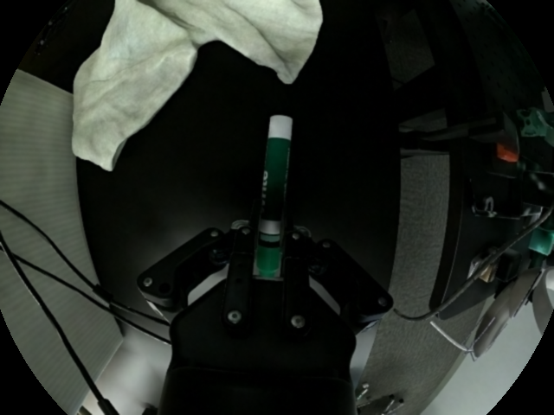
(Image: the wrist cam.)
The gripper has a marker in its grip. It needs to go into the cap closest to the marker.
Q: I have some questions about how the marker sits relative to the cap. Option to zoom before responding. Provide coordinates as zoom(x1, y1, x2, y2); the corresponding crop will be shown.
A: zoom(230, 170, 340, 280)
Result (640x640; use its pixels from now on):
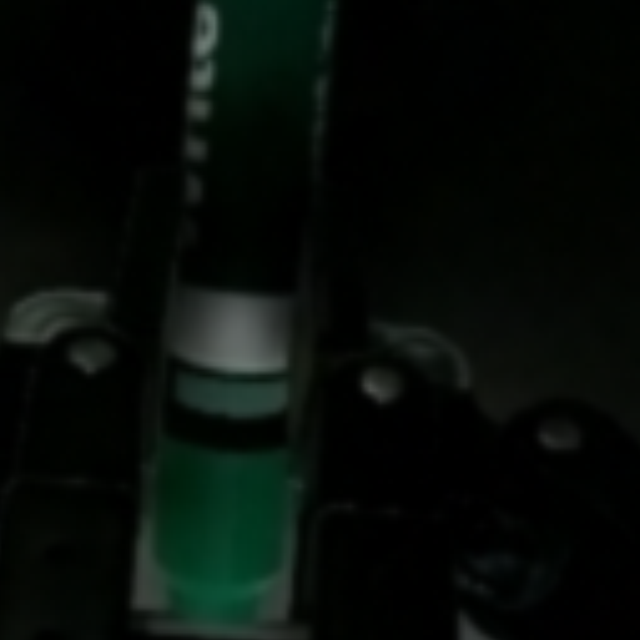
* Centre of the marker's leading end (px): (227, 422)
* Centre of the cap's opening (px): (228, 428)
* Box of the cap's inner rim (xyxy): [169, 409, 287, 449]
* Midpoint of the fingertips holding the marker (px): (245, 231)
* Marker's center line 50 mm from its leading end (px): (260, 72)
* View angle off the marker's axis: 72°
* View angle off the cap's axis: 71°
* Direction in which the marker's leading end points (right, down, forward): [-0.10, 0.98, 0.14]
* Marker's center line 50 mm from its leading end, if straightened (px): (256, 71)

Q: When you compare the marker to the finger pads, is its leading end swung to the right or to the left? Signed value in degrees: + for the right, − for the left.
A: +1

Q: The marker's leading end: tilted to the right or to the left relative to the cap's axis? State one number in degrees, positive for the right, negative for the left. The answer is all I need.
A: -1

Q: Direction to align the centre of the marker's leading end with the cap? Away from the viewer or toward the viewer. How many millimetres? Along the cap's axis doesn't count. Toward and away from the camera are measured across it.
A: Unclear from this view: somewhere between 1 mm toward and 9 mm away. A closer look or another angle would help.
